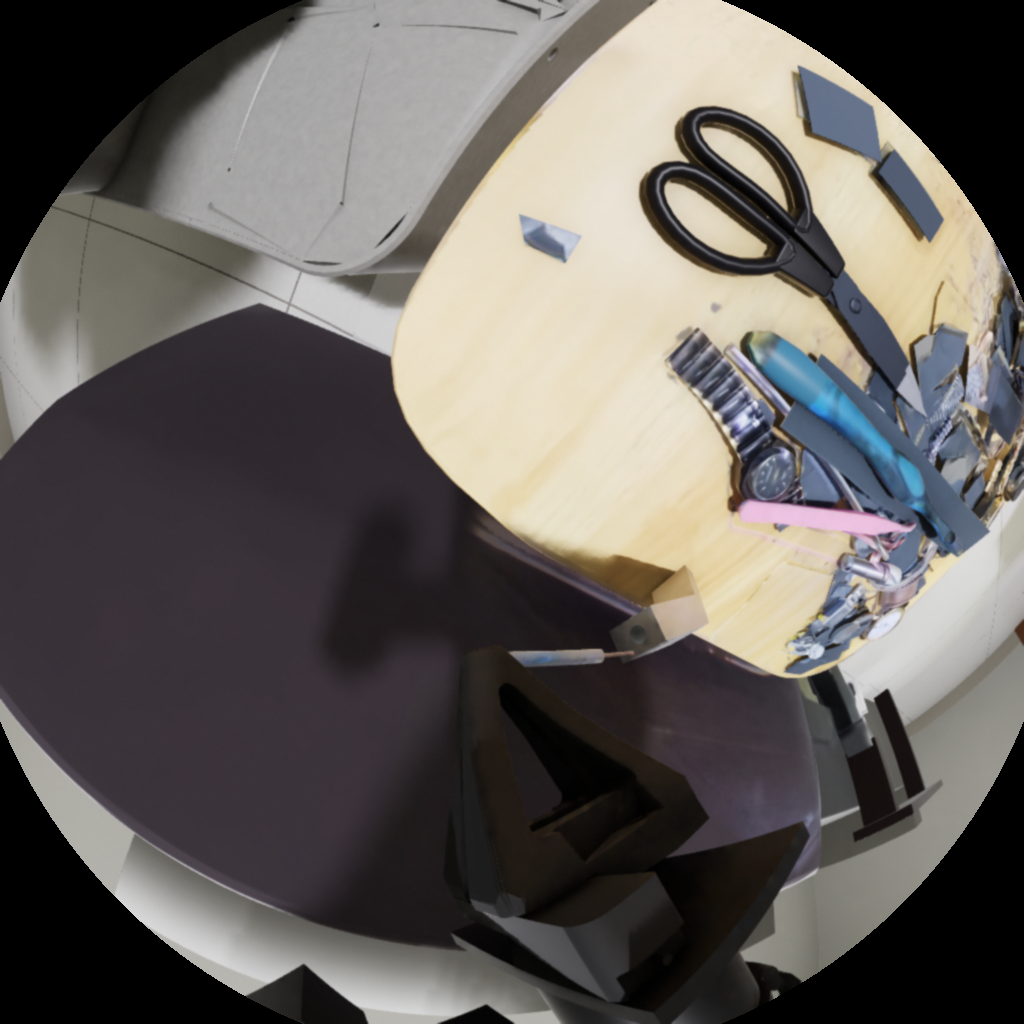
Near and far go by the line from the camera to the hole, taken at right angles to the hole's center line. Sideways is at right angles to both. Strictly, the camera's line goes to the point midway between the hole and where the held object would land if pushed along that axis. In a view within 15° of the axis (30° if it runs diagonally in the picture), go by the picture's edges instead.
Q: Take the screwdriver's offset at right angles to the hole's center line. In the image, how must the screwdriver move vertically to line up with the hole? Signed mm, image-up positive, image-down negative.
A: +6.7 mm
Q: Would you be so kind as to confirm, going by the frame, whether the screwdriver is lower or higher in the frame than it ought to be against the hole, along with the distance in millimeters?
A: Lower, 6.7 mm
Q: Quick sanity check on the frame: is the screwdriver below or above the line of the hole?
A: Below
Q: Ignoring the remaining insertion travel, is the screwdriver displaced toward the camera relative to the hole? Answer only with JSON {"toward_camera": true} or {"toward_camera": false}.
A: {"toward_camera": true}
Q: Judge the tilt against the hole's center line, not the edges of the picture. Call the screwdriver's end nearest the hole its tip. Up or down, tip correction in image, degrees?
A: Up 12°
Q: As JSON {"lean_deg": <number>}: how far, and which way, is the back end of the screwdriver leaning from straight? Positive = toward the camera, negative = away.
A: {"lean_deg": -18}
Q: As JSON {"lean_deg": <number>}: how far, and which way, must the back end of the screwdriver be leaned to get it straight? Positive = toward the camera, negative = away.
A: {"lean_deg": 18}
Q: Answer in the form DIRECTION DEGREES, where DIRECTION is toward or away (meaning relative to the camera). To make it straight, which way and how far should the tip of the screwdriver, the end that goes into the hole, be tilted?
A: away 18
